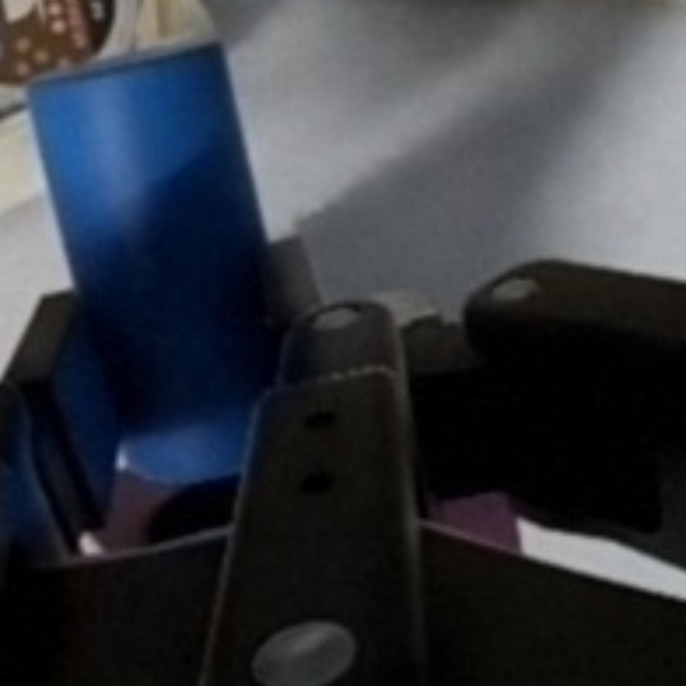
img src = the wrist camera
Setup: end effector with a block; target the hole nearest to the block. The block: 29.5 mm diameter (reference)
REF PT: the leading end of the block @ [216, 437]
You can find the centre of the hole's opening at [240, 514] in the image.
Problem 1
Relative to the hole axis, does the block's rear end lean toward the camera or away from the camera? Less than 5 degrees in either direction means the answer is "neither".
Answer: neither
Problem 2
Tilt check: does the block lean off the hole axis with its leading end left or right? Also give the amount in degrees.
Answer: 0 degrees
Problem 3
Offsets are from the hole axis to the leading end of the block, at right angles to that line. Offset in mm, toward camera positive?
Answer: 2.2 mm
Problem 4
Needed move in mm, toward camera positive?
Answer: -2.2 mm
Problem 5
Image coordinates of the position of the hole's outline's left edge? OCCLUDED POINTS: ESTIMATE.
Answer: [148, 536]
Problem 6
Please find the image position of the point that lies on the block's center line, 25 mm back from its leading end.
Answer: [177, 289]
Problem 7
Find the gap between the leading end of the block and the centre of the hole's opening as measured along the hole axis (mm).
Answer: 15.9
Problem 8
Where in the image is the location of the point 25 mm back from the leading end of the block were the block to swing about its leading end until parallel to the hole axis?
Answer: [177, 289]
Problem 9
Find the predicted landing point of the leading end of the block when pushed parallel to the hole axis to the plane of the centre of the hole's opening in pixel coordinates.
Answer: [240, 521]
